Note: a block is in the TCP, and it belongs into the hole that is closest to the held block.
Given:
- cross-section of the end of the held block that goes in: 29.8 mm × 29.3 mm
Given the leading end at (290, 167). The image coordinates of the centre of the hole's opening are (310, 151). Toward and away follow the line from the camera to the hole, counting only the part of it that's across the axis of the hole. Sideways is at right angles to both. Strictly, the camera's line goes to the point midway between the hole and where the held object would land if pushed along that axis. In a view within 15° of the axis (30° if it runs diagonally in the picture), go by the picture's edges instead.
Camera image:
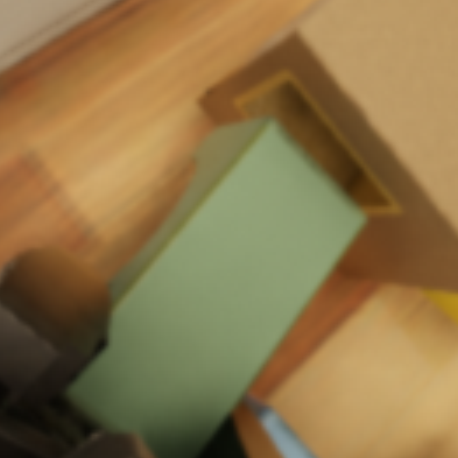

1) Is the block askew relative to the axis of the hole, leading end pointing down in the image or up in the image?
Up
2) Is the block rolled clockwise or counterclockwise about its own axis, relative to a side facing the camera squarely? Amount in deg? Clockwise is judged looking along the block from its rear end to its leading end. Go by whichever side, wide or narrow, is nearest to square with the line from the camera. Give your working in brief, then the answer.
Across its leading end, its midline runs from (243, 119) to (335, 213)
Square to the camera, that would run from (236, 124) to (345, 211)
So it's rolled about 20° clockwise
Final answer: 20° clockwise
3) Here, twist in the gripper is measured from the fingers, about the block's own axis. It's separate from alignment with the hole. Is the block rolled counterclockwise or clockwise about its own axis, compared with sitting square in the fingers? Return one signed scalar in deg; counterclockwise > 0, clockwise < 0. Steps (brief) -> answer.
Across its leading end, its midline runs from (243, 119) to (335, 213)
Square in the fingers, that would run from (240, 120) to (339, 213)
So it's rolled about 6° clockwise
Final answer: -6
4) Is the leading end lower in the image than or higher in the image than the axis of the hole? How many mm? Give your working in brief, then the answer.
Leading end at (290, 167), hole at (310, 151)
Gap along the axis ≈ 6.8 mm
Pushed straight in, it lands at (312, 147)
Its miss has a component of 2.0 px up in the image
Scale that way ≈ 4.6 px/mm
Offset = 2.0 / 4.6 = 0.4 mm
Final answer: 0.4 mm higher
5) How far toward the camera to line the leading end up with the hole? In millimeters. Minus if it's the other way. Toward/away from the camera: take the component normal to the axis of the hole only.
-2.7
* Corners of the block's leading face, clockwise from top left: (217, 124), (273, 112), (372, 216), (304, 211)
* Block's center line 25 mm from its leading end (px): (216, 260)
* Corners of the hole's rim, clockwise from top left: (240, 106), (290, 79), (392, 205), (326, 210)
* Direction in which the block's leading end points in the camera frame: [0.59, -0.71, 0.38]
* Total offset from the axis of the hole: 2.7 mm
